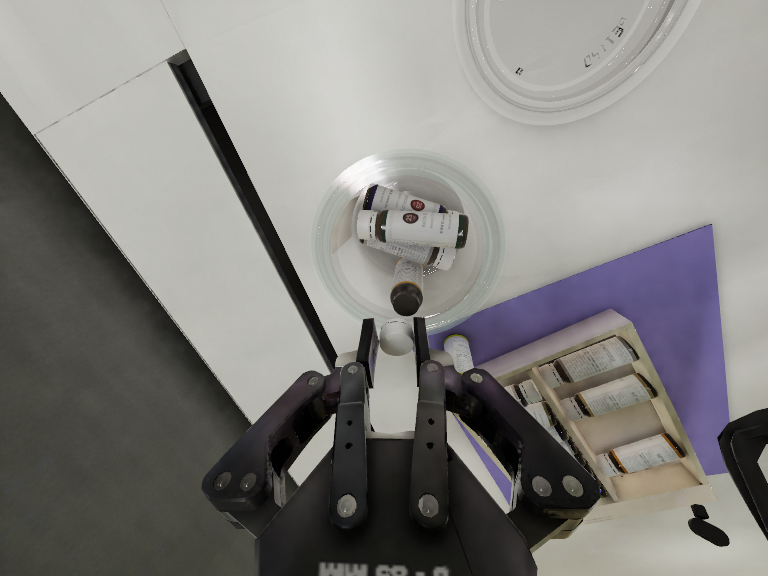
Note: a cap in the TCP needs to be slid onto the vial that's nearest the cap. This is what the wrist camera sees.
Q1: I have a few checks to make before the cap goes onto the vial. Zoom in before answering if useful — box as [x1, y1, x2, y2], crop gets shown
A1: [370, 270, 470, 370]
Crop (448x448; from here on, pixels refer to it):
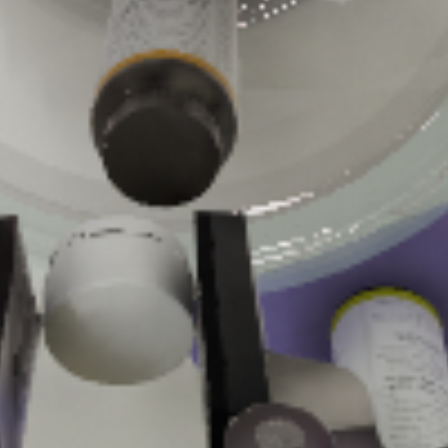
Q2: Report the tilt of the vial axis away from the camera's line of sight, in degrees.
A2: 31
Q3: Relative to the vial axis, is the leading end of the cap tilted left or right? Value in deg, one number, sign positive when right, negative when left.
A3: -5
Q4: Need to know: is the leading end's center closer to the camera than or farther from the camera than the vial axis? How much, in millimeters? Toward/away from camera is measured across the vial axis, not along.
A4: 9.2 mm farther
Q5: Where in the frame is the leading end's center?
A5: [119, 267]
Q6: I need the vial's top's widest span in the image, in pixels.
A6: 118
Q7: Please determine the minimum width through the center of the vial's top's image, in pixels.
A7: 100
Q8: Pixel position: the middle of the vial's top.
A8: [160, 158]
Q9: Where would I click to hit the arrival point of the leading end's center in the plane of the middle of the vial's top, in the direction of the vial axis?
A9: [127, 204]
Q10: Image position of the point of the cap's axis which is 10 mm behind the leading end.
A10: [119, 318]
